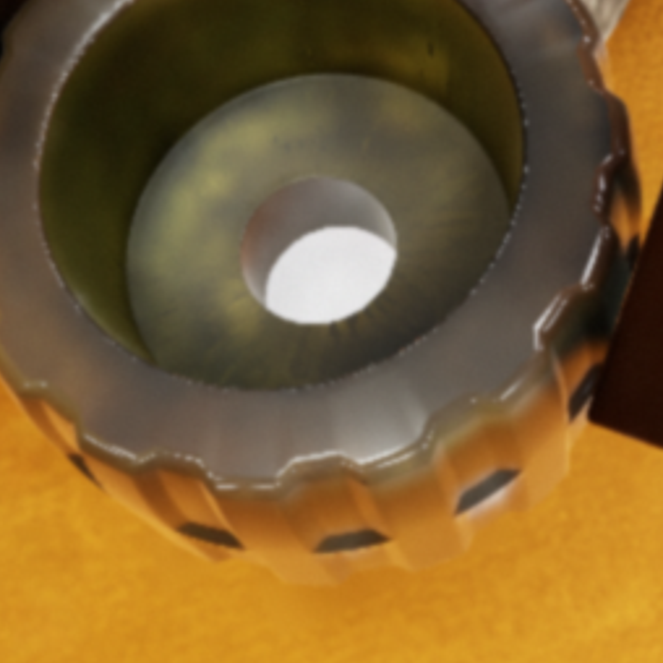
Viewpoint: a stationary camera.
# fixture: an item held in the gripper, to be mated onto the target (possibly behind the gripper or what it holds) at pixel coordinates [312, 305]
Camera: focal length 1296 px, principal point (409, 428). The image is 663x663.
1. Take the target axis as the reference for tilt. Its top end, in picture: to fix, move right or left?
right

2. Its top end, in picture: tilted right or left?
left

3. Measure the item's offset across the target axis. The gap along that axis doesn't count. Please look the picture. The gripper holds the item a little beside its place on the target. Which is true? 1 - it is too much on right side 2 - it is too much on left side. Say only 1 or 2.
1

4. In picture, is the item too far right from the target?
Yes

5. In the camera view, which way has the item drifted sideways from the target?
To the right

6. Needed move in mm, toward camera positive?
-2.0 mm

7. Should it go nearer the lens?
No

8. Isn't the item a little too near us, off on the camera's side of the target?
Yes
